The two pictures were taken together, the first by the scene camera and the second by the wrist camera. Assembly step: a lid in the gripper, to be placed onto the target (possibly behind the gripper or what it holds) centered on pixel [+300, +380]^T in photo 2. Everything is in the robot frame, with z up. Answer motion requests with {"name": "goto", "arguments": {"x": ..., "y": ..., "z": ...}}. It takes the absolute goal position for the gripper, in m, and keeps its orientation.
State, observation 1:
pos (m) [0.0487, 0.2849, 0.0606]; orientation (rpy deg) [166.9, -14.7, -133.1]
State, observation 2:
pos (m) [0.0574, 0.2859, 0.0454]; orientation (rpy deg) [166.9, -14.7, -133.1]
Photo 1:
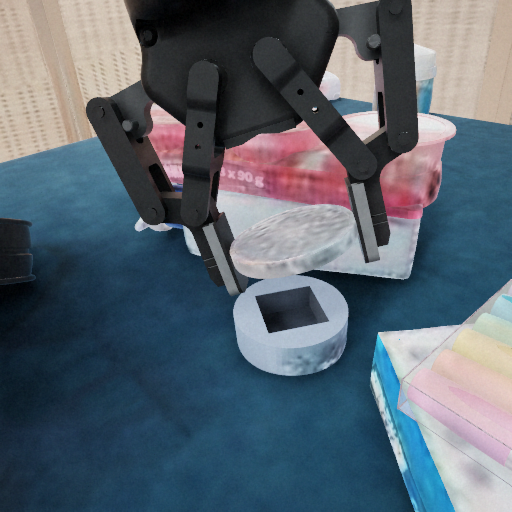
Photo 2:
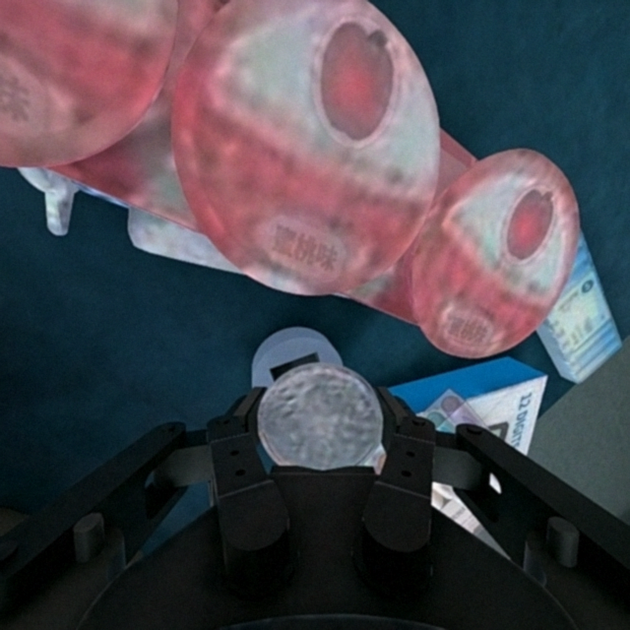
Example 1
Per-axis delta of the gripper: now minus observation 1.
[0.0087, 0.0010, -0.0152]
